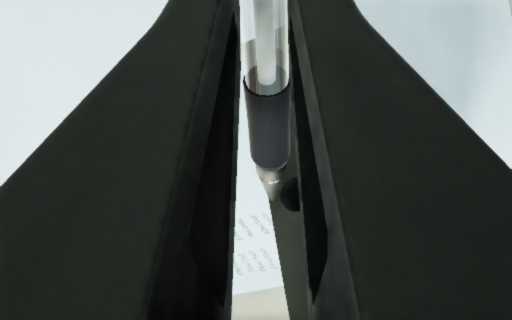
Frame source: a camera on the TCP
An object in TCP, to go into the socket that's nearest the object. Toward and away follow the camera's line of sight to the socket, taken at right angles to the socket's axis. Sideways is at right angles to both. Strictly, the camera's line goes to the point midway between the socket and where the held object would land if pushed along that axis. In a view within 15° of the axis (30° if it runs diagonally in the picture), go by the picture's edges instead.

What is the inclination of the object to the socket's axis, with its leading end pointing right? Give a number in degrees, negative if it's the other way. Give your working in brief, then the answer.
Leading end at [272, 199]
50 mm back along its center line: [267, 88]
If it were straight, that would be at [189, 114]
The difference has a component of 74.8 px right
At about 4.38 px/mm, that's 74.8 / 4.38 = 17.1 mm
Its tail end leans asin(17.1 / 50) = 20° that way, so its leading end points left
Answer: -20
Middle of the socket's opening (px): [298, 193]
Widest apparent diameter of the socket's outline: 39 px
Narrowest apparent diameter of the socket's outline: 33 px
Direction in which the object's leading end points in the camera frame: [0.05, 0.56, 0.82]
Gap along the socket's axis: 1.4 mm
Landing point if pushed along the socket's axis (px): [274, 201]
